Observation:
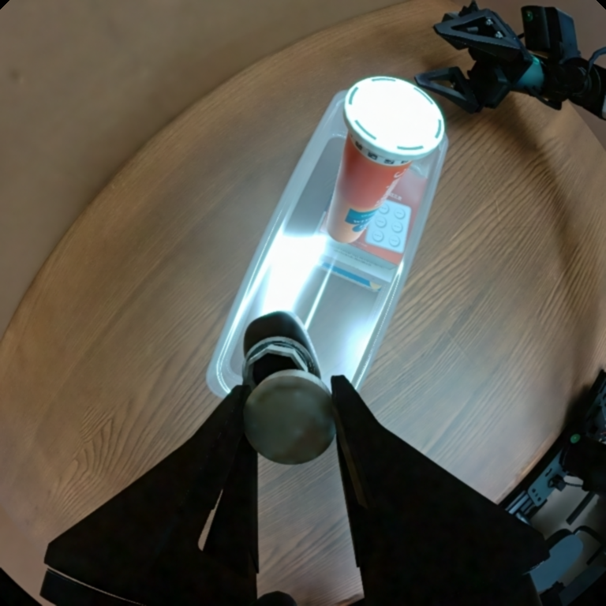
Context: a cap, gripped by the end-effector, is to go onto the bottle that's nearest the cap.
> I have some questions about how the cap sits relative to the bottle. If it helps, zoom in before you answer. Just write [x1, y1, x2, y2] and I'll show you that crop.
[180, 320, 350, 490]
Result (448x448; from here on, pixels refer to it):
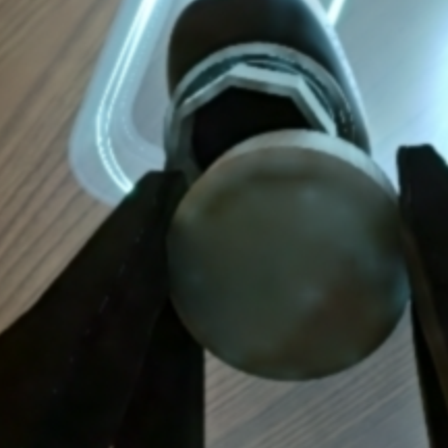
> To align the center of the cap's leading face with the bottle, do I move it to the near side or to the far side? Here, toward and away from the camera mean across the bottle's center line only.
near side
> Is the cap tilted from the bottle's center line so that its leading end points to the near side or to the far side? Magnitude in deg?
5° to the far side
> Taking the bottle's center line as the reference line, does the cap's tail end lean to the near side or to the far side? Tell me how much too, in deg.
5° to the near side
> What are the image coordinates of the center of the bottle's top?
(248, 162)
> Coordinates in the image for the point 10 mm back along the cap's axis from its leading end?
(290, 258)
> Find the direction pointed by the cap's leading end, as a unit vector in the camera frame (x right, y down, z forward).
[0.03, 0.13, 0.99]
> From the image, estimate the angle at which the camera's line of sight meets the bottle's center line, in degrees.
15
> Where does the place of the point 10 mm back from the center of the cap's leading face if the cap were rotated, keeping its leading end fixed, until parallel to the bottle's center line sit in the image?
(292, 266)
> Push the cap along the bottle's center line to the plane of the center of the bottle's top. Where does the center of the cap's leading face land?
(296, 229)
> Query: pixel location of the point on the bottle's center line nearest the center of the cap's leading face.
(245, 168)
